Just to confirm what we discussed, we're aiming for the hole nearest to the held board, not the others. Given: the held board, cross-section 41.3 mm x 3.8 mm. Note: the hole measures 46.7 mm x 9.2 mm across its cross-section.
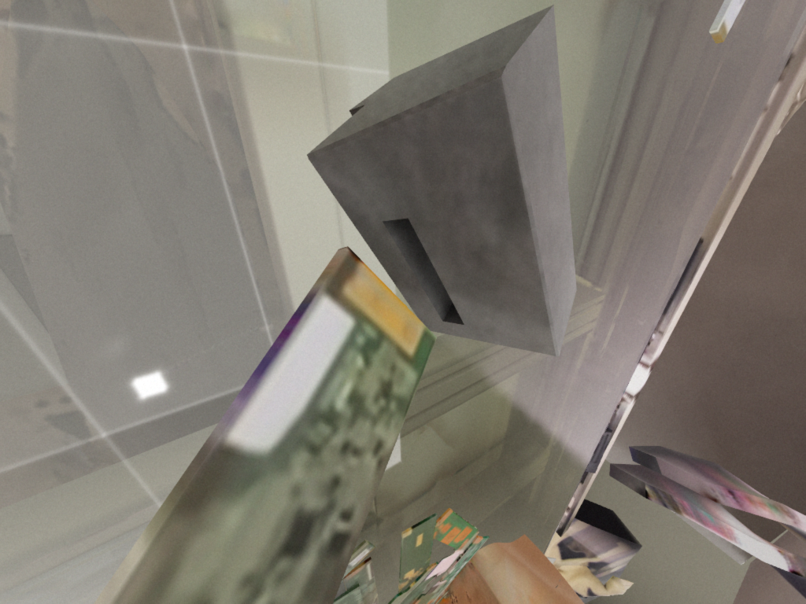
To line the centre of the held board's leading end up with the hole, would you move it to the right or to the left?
right

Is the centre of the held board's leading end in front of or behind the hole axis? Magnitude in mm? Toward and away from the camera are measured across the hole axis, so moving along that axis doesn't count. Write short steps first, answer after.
Leading end at (395, 298), hole at (428, 280)
Gap along the axis ≈ 14.1 mm
Pushed straight in, it lands at (417, 262)
Its miss has a component of 9.1 px toward the viewer
Scale that way ≈ 1.8 px/mm
Offset = 9.1 / 1.8 = 5.1 mm
=> 5.1 mm in front

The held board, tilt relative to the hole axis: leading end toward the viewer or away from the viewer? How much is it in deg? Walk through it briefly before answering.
If it were straight, the held board would be seen about 64° from end-on
It's seen about 62° from end-on
Its rear end leans 64 - 62 = 2° toward the viewer, so its leading end points away from the viewer
=> 2° away

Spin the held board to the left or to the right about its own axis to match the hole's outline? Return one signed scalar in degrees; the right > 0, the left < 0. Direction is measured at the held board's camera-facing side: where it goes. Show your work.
Across its leading end, its midline runs from (344, 245) to (432, 337)
Matched to the hole, that would run from (352, 243) to (425, 336)
So it's rolled about 7° to the left
=> 7

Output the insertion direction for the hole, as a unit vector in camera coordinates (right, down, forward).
[0.47, -0.77, 0.44]

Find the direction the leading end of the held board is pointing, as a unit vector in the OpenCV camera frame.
[0.38, -0.80, 0.47]

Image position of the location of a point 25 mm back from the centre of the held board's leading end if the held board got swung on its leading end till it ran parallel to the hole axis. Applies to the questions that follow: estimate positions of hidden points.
(344, 377)
